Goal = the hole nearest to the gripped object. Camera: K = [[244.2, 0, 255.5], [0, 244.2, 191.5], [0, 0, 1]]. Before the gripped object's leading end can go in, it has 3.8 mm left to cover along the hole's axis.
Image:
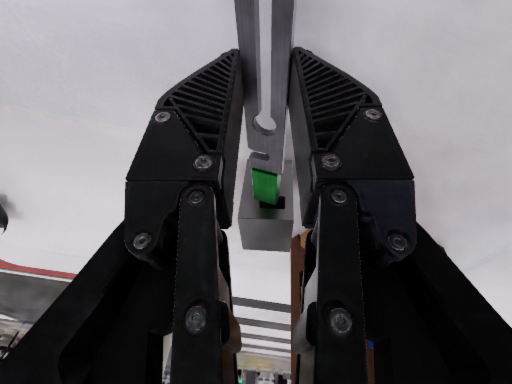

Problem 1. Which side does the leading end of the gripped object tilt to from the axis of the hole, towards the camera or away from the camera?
Away
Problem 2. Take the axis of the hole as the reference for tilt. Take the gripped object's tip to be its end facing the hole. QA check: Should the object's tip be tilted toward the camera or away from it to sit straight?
The tip should be tilted 6.6° toward the camera.
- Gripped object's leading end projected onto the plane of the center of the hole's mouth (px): (266, 200)
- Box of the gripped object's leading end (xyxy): [253, 189, 279, 205]
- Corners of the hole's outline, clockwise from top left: (259, 195), (285, 196), (285, 209), (257, 208)
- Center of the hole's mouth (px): (271, 202)
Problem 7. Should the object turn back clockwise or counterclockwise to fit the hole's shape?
counterclockwise
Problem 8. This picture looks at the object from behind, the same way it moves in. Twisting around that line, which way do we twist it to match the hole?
Counterclockwise.
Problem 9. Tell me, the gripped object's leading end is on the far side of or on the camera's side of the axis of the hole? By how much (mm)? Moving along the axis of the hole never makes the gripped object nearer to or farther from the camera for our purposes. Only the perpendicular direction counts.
Far side, 1.7 mm
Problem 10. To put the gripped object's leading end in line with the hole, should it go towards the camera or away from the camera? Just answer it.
Towards
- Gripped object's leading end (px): (266, 197)
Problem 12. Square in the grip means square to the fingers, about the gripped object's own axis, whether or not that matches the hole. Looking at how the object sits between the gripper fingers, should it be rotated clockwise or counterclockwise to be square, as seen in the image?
Counterclockwise
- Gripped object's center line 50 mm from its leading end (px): (266, 151)
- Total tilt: 6.6°
